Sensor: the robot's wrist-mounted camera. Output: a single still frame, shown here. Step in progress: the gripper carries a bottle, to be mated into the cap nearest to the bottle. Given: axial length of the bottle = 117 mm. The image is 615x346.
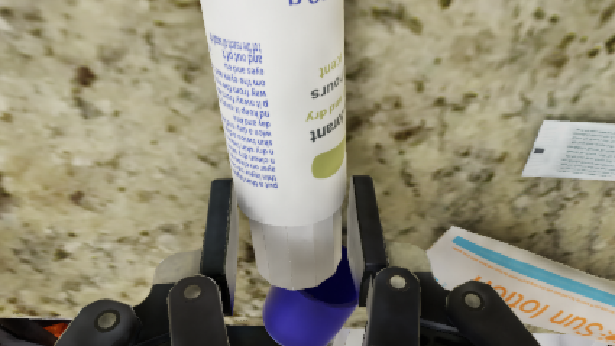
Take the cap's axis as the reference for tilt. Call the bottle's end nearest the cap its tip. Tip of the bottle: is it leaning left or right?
Right.
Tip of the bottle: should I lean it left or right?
Left.
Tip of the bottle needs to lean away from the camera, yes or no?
No
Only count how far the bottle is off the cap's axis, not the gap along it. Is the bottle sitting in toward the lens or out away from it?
in
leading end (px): (298, 255)
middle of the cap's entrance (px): (327, 269)
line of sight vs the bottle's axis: 42.0 deg
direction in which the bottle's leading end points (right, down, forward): [0.00, 0.78, 0.62]
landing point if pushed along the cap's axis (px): (288, 274)
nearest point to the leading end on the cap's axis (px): (338, 251)
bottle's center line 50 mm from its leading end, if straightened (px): (351, 157)
